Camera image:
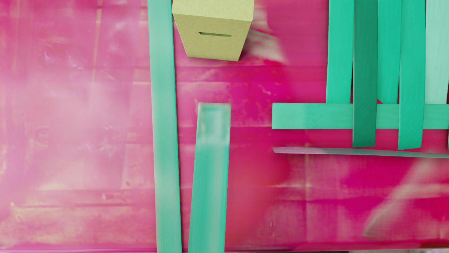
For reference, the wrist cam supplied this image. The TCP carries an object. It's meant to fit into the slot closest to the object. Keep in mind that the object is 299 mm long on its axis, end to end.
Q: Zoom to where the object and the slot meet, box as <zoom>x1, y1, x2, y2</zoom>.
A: <zoom>90, 0, 340, 250</zoom>
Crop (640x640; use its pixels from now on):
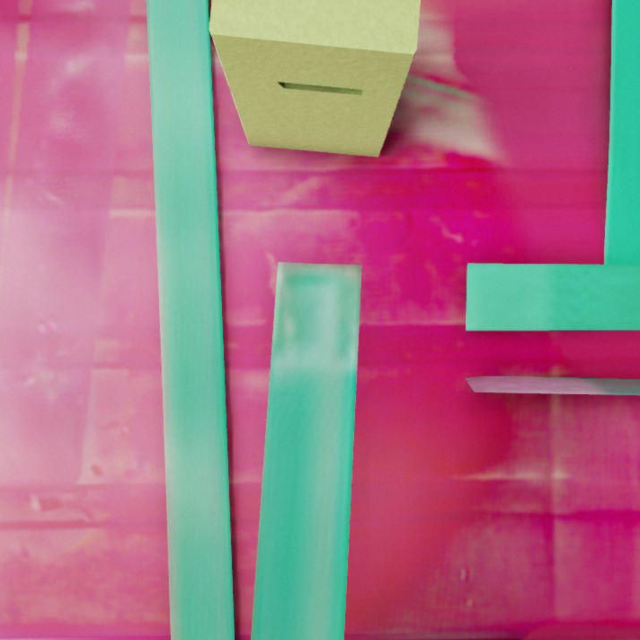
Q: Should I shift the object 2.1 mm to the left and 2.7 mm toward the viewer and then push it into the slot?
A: No. That move goes the wrong way. Swing the object's rear end 9° away from the viewer, pivoting on its leading end. Shift the object 2.1 mm to the left and 2.7 mm away from the viewer. Then slide it straight in.
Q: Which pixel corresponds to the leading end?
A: (320,262)
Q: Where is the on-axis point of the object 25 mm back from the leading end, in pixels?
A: (311,397)
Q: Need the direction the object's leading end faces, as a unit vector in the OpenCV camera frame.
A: [0.06, -0.98, 0.18]
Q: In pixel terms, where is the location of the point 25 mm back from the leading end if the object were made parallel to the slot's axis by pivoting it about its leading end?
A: (309,397)
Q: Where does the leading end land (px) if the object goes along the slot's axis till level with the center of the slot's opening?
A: (334,84)
